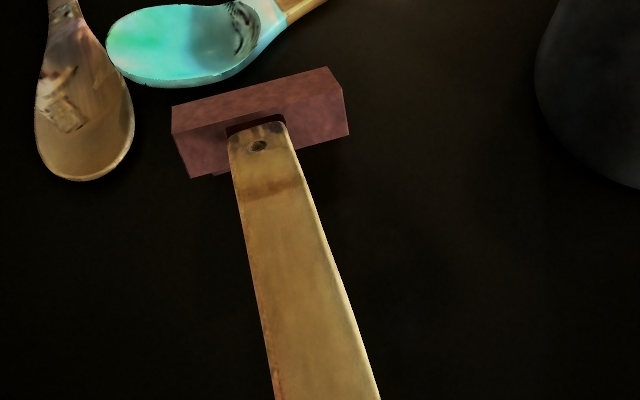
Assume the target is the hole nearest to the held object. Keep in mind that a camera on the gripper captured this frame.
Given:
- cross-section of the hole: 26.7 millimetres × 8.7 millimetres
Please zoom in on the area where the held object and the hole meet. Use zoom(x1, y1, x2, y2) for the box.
zoom(170, 60, 380, 270)
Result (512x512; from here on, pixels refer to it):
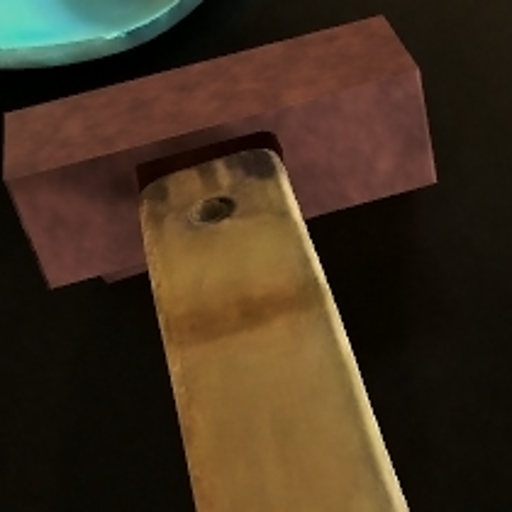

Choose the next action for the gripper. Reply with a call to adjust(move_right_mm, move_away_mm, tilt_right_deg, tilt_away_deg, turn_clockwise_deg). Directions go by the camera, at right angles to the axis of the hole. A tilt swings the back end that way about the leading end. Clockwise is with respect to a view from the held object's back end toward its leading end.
adjust(-0.1, 0.4, 1, -2, 3)
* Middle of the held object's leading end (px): (210, 173)
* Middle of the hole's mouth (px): (208, 168)
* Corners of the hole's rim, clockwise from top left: (125, 166), (277, 126), (287, 170), (140, 210)
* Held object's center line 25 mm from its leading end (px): (230, 251)
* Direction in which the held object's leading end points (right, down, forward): [-0.22, -0.59, 0.78]
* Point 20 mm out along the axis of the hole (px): (223, 224)
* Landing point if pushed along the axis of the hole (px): (207, 166)
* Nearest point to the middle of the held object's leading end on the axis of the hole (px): (210, 176)
